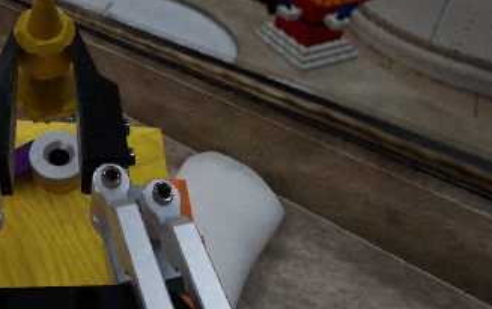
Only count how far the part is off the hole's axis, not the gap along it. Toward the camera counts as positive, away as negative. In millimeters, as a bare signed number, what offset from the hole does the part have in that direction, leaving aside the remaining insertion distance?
-6.4

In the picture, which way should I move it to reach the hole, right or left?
right

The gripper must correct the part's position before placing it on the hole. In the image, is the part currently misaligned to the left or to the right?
To the left

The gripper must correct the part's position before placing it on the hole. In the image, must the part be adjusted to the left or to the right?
To the right

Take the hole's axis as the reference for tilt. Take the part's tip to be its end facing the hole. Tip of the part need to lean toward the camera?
Yes

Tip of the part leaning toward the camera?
No

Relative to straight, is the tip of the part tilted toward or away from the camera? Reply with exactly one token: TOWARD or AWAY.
AWAY
